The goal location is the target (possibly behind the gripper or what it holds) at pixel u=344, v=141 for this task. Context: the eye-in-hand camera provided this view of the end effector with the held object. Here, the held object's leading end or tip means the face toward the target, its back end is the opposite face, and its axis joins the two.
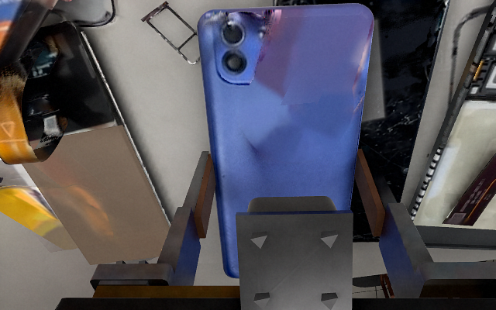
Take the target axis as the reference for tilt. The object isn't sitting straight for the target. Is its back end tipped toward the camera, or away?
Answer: Toward
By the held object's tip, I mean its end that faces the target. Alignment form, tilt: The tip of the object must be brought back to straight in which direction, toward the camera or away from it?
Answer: The tip must be brought back 3.7° toward the camera.
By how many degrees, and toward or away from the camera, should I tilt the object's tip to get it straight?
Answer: 3.7 degrees, toward the camera.
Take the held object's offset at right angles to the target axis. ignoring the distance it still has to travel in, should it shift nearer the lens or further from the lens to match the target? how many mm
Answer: nearer the lens, 2 mm
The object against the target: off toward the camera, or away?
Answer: away
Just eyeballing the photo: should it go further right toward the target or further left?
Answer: It should go further right.
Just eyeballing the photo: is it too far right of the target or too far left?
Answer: It's too far left.
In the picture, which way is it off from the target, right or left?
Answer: left
